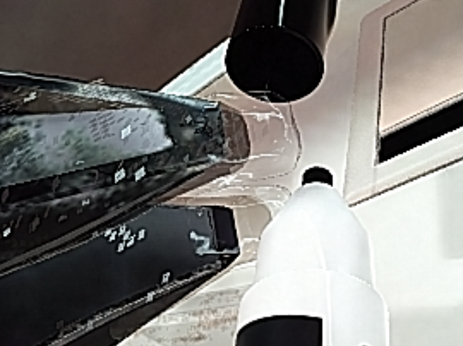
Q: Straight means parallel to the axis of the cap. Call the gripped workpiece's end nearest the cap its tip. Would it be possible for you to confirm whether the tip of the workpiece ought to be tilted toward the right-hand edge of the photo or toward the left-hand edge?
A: It ought to be tilted toward the right-hand edge.

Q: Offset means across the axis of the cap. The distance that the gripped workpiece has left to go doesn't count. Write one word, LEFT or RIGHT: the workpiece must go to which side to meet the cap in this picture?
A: LEFT

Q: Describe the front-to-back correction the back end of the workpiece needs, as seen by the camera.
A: Leaning away from the camera

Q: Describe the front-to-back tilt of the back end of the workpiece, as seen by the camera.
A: Leaning toward the camera

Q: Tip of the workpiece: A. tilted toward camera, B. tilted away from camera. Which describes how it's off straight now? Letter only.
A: B
